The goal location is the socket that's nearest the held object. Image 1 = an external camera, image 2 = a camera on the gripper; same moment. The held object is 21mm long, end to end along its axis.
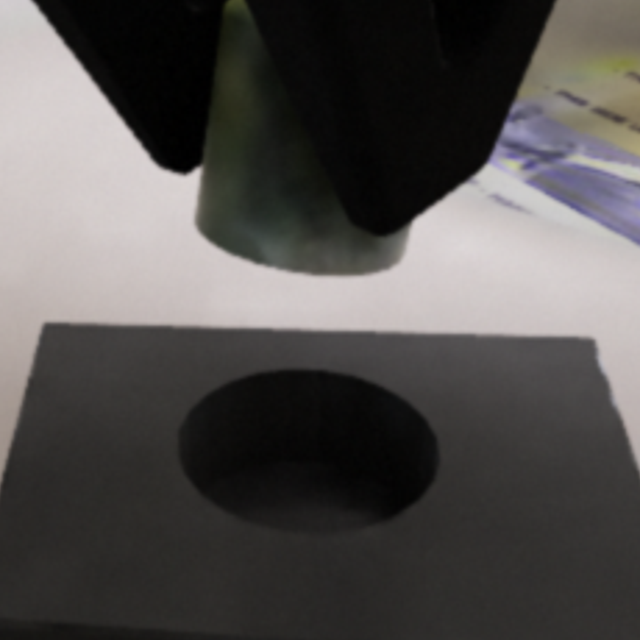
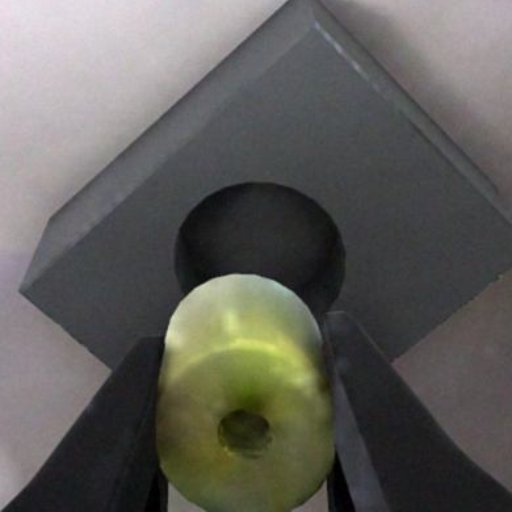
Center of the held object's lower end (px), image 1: (298, 233)
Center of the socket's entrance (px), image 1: (305, 444)
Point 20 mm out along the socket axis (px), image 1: (313, 272)
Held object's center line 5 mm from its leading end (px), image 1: (307, 182)
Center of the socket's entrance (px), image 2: (260, 262)
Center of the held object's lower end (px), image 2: (244, 351)
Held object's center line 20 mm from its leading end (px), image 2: (244, 426)
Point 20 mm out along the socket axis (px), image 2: (262, 339)
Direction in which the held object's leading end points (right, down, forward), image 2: [-0.02, -0.12, 0.99]
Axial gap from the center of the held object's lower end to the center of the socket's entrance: 23.1 mm
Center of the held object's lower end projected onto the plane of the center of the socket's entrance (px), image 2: (244, 260)
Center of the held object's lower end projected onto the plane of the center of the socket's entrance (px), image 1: (291, 432)
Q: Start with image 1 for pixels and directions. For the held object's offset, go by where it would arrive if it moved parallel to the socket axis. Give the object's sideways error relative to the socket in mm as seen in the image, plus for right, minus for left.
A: -1.5 mm
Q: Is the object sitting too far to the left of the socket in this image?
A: Yes
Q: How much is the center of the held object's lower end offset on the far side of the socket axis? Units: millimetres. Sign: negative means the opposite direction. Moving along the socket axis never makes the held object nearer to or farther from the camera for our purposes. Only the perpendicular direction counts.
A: 1.9
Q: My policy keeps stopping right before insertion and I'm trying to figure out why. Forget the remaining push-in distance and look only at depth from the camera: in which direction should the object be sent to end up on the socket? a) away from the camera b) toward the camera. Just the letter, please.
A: b
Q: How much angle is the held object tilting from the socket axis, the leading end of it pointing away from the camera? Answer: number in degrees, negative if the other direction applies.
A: -9
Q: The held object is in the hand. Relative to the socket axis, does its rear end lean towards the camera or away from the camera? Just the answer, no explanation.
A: Away
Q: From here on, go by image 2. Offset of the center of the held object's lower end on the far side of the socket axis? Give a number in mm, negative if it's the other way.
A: -0.4
